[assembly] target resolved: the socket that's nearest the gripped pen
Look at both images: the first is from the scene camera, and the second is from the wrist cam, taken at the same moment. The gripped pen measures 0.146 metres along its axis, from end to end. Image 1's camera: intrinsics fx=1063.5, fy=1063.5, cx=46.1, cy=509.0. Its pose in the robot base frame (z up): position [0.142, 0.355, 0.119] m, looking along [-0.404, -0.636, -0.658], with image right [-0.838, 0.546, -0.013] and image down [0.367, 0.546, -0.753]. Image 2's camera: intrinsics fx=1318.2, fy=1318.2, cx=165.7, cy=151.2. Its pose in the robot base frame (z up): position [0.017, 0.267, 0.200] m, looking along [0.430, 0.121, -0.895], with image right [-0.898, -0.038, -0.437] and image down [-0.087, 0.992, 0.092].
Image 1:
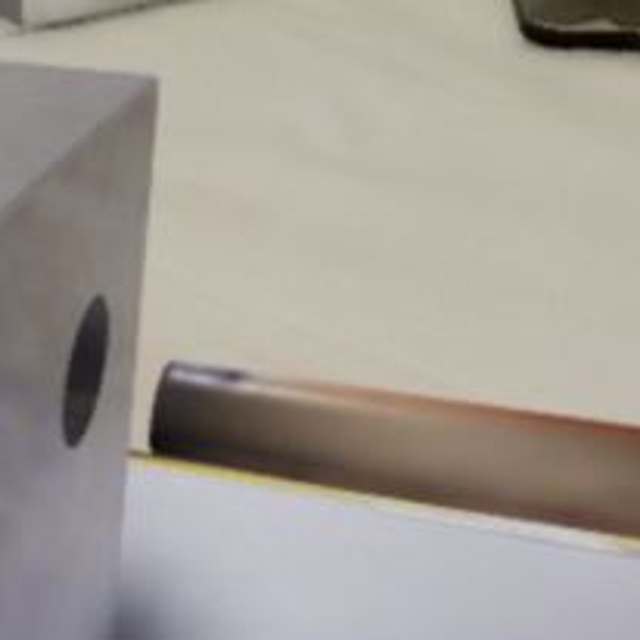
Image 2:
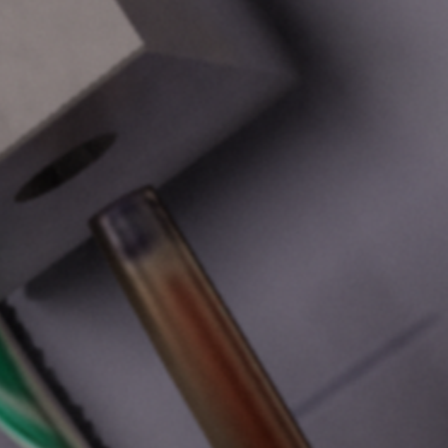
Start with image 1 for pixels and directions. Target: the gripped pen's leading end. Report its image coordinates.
[161, 407]
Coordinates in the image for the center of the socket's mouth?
[86, 372]
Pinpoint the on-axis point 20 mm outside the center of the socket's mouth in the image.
[309, 409]
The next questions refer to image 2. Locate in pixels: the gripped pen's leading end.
[119, 204]
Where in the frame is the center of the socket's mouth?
[65, 168]
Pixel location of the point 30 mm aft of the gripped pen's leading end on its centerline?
[248, 423]
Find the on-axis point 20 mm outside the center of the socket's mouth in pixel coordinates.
[155, 309]
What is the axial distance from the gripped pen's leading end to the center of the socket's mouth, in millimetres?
6.8 mm
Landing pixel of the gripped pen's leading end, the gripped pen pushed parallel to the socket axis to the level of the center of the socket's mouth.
[89, 158]
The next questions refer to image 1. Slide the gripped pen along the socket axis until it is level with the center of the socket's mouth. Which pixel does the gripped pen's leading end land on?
[91, 395]
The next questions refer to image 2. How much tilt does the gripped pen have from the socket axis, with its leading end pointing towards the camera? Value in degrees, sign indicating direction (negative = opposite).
-1
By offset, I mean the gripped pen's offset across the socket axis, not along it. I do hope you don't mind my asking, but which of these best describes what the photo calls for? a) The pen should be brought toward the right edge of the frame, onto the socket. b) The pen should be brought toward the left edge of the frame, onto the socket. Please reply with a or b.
b
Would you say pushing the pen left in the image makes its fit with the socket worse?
No
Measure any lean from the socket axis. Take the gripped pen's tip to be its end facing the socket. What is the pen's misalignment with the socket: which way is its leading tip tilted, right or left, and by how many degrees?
Right, 2 degrees
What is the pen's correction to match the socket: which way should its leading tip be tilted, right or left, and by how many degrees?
Left, 2 degrees
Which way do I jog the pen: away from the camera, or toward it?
toward
